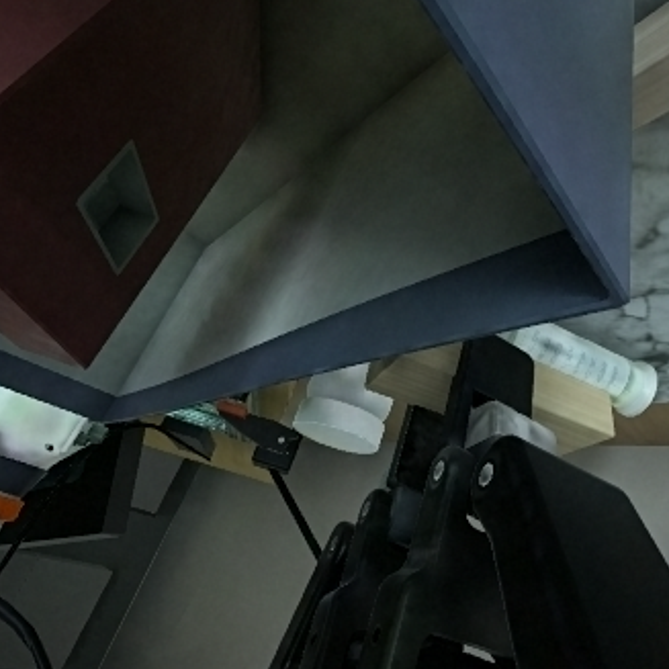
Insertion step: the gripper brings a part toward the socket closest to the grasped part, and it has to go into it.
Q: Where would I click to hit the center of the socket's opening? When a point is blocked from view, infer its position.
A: [124, 212]

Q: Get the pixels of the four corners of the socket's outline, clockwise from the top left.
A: [130, 147], [155, 218], [118, 269], [82, 203]

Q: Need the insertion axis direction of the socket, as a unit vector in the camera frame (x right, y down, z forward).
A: [-0.92, -0.36, -0.16]

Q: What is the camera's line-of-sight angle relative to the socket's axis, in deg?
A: 64°

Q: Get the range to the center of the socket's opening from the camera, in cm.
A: 14.5 cm

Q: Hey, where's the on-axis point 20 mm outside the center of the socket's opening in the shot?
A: [202, 242]

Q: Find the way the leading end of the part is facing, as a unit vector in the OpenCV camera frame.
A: [-0.86, -0.37, -0.36]

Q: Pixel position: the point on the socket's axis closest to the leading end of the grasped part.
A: [397, 316]

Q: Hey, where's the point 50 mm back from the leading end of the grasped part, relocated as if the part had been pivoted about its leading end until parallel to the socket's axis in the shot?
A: [545, 407]

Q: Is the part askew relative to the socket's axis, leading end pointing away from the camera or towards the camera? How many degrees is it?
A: Towards, 12°

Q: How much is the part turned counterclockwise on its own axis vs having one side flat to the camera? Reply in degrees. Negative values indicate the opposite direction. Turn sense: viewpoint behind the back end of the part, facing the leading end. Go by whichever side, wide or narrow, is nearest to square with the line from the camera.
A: -32

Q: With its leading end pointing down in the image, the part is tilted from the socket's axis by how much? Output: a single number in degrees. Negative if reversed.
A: -1

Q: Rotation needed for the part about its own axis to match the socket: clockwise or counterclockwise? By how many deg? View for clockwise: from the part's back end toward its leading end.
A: Counterclockwise, 8°

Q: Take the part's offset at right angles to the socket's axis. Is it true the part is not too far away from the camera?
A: Yes
